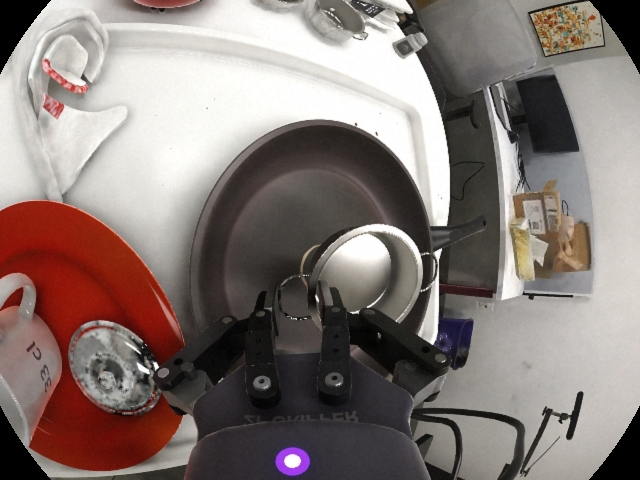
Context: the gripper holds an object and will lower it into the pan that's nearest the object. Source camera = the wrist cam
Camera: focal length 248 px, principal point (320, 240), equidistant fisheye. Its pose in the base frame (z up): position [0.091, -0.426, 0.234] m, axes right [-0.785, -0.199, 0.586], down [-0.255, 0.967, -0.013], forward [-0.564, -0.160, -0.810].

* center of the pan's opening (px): (358, 275)
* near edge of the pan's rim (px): (200, 250)
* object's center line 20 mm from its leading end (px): (364, 283)
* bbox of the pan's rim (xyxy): [199, 125, 431, 413]
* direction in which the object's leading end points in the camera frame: [-0.28, -0.22, 0.94]
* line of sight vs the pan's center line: 45 degrees
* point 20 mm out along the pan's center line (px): (373, 277)
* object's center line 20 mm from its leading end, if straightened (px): (371, 276)
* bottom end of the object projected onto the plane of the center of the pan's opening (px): (338, 272)
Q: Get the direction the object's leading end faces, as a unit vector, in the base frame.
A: [-0.26, -0.31, -0.92]
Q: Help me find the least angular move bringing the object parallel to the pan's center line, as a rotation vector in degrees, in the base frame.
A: [18, -15, 0]
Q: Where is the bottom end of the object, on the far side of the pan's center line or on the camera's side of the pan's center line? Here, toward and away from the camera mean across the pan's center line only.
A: camera's side
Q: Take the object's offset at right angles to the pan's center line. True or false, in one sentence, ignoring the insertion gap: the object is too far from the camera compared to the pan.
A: False, it is not too far from the camera.
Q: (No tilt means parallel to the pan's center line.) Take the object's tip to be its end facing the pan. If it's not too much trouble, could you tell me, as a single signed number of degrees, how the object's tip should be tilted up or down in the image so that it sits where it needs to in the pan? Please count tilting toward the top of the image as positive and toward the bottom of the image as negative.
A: -17°
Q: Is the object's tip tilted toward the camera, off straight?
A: No.
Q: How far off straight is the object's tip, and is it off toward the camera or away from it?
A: 17°, away from the camera
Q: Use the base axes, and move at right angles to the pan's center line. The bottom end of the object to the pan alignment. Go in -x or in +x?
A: -x
